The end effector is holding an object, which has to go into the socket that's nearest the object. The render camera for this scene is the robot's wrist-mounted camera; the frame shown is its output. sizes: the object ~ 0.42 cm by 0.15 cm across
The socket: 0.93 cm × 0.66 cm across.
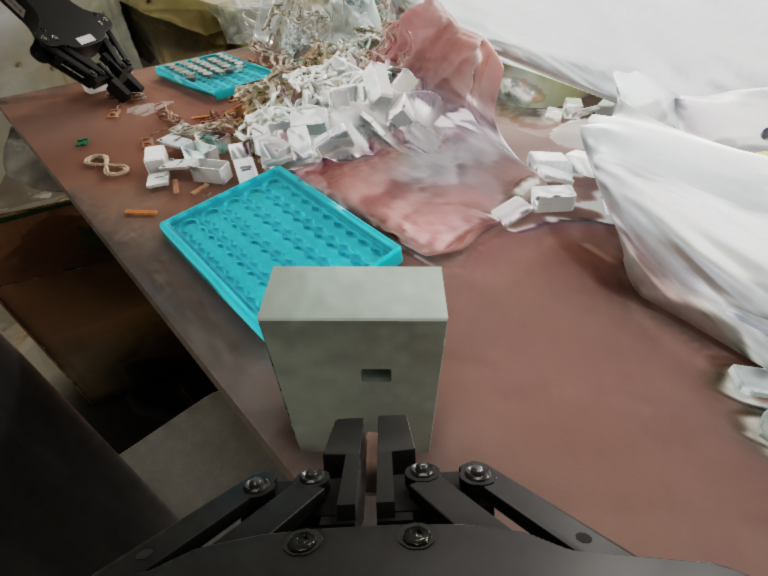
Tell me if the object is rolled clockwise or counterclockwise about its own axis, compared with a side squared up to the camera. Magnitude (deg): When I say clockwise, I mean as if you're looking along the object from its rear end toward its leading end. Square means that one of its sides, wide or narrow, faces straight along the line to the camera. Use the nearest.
Can't tell exactly from this view: probably between 24° clockwise and 6° counterclockwise. I'd look again from closer, or from another side.
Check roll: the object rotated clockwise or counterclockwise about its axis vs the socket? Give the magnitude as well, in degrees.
Hard to tell from this view: somewhere between 19° clockwise and 10° counterclockwise. I'd look again from closer, or from another side.
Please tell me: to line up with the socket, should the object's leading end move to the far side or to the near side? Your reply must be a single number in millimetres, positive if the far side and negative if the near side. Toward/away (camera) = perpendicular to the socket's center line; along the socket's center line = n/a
-7.3
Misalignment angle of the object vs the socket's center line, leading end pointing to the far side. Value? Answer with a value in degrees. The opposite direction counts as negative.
22
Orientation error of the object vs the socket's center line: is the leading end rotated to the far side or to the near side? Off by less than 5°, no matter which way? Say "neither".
far side
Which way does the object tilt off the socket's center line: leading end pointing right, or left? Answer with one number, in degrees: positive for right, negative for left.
-1
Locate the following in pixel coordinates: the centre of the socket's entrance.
(376,375)
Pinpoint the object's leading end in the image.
(373,433)
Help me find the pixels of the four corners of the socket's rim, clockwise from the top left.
(360,369), (391,369), (391,381), (361,381)
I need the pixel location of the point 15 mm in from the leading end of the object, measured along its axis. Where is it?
(373,473)
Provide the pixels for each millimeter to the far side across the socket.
1.9
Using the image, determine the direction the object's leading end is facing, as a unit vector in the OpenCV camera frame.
[-0.01, -0.35, 0.93]
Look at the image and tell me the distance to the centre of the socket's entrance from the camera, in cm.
13.0 cm
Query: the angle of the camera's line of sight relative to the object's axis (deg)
40°
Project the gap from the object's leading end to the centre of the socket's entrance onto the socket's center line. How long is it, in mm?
15.2 mm
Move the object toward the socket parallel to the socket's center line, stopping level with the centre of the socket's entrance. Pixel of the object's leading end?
(375,389)
